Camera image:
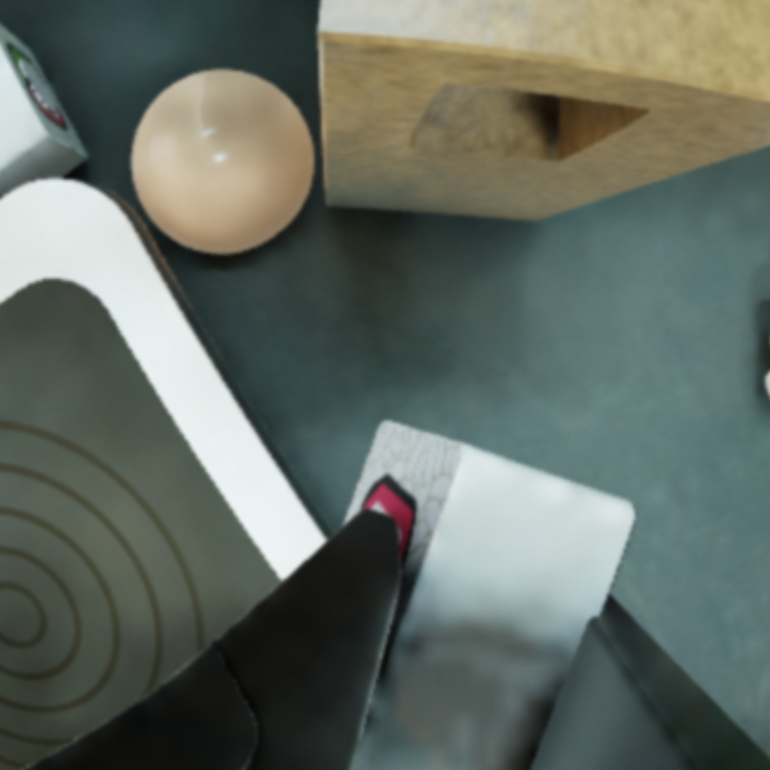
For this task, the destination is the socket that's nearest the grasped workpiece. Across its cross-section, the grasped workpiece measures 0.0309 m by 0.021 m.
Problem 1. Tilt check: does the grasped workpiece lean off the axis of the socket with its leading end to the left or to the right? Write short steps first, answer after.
Leading end at (496, 457)
30 mm back along its center line: (406, 697)
If it were straight, that would be at (476, 689)
The difference has a component of 66.0 px to the left
At about 8.39 px/mm, that's 66.0 / 8.39 = 7.9 mm
Its rear end leans asin(7.9 / 30) = 15° that way, so its leading end points to the right
=> right
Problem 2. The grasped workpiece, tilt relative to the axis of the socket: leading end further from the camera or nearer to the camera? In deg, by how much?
further, 13°
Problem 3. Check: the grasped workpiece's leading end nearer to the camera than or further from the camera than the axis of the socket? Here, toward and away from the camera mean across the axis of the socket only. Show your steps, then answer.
Leading end at (496, 457), socket at (513, 129)
Gap along the axis ≈ 38.1 mm
Pushed straight in, it lands at (515, 118)
Its miss has a component of 11.1 px nearer to the camera
Scale that way ≈ 2.05 px/mm
Offset = 11.1 / 2.05 = 5.4 mm
=> nearer
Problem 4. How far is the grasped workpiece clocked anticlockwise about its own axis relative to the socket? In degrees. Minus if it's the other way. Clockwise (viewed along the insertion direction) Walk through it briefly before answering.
Across its leading end, its midline runs from (416, 428) to (569, 482)
Matched to the socket, that would run from (413, 427) to (574, 484)
So it's rolled about 9° clockwise
=> -9
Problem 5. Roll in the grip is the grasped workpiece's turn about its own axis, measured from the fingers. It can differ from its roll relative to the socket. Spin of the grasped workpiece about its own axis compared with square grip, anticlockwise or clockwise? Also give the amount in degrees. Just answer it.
clockwise, 10°
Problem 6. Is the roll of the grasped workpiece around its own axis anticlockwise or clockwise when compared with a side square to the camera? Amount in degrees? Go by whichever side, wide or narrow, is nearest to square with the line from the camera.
clockwise, 24°
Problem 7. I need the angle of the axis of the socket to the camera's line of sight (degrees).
77°
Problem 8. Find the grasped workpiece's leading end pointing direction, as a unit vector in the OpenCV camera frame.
[0.34, -0.93, 0.14]
